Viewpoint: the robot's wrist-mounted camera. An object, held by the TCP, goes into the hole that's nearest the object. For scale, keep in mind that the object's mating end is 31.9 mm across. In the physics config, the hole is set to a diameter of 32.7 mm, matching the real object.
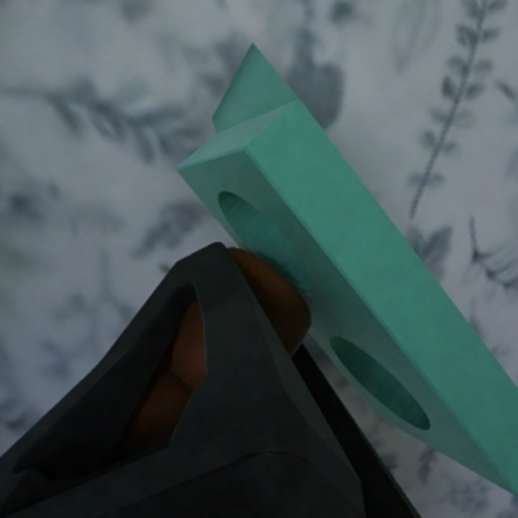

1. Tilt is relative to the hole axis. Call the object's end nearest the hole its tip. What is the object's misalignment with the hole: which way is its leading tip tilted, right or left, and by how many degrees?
Left, 5 degrees
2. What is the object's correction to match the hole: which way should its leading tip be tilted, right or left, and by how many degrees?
Right, 5 degrees
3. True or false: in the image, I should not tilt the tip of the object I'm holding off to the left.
True
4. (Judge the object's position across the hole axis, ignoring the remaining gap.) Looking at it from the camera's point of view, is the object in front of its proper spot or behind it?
behind
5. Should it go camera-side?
Yes.
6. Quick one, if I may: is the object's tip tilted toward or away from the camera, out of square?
Away
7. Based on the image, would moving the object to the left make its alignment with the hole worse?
No
